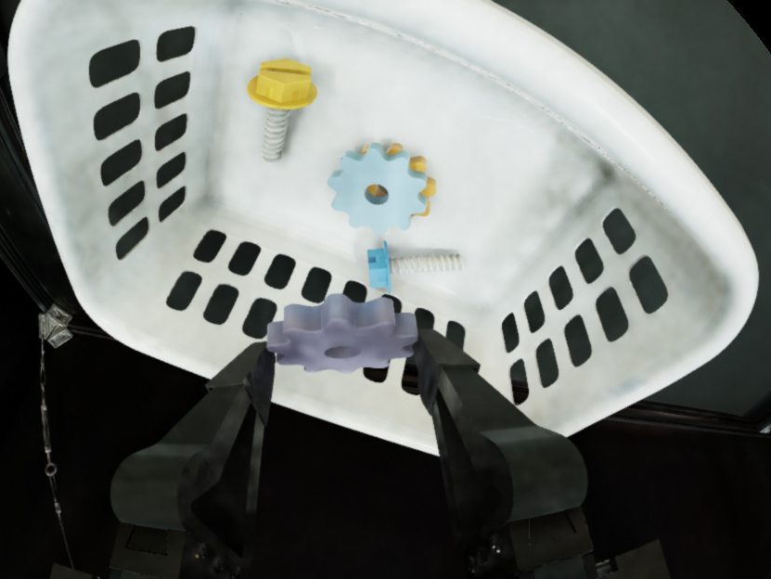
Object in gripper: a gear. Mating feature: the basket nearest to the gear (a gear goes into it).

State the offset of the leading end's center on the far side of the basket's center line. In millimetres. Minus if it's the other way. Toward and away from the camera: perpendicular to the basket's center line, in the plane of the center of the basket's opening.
10.8

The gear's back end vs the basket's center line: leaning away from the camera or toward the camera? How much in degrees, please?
Away, 12°

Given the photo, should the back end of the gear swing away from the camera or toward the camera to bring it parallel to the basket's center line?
Toward

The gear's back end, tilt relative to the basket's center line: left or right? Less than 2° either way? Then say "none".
Right

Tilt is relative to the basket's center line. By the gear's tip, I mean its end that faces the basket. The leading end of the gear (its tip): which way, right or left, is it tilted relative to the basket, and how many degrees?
Left, 17°
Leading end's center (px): (342, 329)
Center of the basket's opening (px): (350, 289)
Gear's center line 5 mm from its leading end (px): (342, 341)
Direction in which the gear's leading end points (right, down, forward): [-0.04, -0.94, 0.33]
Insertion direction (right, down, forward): [0.22, -0.81, 0.54]
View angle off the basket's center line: 47°
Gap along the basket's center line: 10.2 mm
